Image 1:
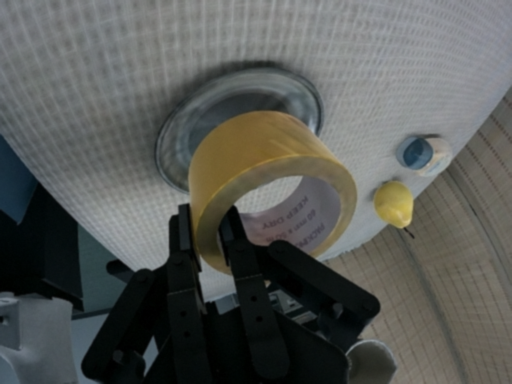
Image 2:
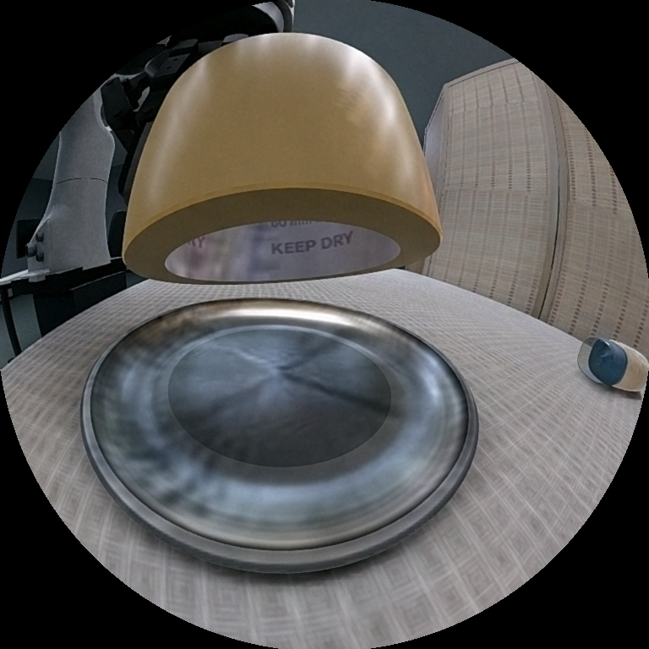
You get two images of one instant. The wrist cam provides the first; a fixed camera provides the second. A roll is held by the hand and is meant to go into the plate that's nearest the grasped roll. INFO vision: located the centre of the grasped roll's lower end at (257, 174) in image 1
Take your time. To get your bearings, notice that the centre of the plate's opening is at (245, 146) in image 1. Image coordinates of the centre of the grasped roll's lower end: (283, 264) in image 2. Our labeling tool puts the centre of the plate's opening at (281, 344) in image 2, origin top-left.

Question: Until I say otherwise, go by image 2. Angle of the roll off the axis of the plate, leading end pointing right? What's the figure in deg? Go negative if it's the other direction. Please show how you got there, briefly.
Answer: Leading end at (283, 264)
50 mm back along its center line: (281, 145)
If it were straight, that would be at (301, 124)
The difference has a component of 18.4 px left
At about 2.76 px/mm, that's 18.4 / 2.76 = 6.7 mm
Its rear end leans asin(6.7 / 50) = 8° that way, so its leading end points right
Final answer: 8

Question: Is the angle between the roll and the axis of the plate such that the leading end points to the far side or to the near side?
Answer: near side

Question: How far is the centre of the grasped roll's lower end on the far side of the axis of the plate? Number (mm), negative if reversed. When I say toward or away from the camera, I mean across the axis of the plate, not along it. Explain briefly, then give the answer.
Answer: Image 2: leading end at (283, 264), plate at (281, 344)
Image 1: leading end at (257, 174), plate at (245, 146)
Let g be the gap along the axis, d the offset away from image 2's camera, and s the offset to the right in image 2
s ≈ -1.2 mm
In image 2 it looks 25.9 mm out along the axis: 0.9 g + 0.44 d = 25.9
In image 1 it looks 21.6 mm out along the axis: 0.78 g - 0.57 d + 0.26 s = 21.6
Solving: g = 28.5 mm, d = 0.6 mm
Final answer: 0.6
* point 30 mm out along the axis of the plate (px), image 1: (259, 176)
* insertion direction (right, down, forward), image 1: [-0.35, -0.81, 0.48]
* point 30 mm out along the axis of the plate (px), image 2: (287, 260)
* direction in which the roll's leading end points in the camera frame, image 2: [0.07, 1.00, 0.07]
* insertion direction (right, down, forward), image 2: [-0.12, 0.93, 0.34]
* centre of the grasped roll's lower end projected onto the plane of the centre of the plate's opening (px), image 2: (278, 343)
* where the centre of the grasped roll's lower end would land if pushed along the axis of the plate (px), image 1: (244, 146)

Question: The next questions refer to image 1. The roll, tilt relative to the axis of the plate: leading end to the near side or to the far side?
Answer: far side

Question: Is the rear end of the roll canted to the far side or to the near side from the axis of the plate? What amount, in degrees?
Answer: near side, 19 degrees

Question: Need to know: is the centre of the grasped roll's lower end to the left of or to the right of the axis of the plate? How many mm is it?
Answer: left, 0.7 mm

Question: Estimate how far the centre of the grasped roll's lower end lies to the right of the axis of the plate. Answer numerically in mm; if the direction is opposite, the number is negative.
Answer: -0.7
